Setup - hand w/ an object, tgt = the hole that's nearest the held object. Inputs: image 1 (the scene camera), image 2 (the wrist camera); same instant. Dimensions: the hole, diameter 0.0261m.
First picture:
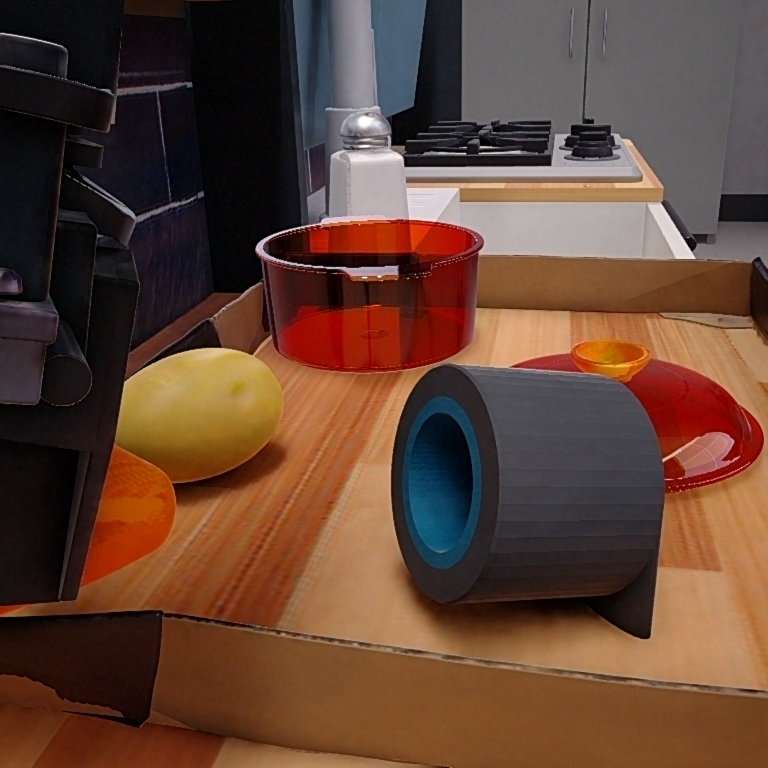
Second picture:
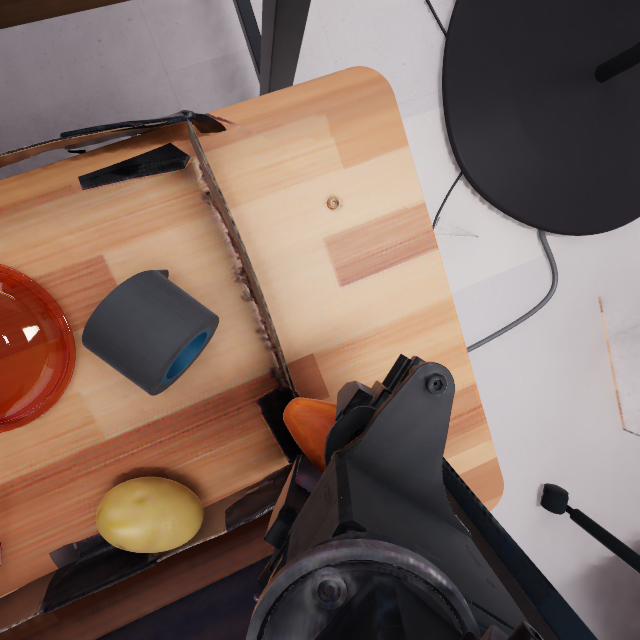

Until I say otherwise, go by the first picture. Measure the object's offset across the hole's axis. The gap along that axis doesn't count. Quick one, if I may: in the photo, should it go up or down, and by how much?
Up, 4.8 mm
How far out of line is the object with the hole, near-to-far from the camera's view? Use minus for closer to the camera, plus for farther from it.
-6.4 mm
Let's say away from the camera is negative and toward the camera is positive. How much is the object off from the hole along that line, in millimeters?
+6.4 mm
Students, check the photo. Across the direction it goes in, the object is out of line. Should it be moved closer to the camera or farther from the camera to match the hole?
Farther
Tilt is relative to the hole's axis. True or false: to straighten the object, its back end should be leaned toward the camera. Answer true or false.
false
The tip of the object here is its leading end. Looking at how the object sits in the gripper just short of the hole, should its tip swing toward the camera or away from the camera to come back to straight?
Its tip should swing 4° toward the camera.
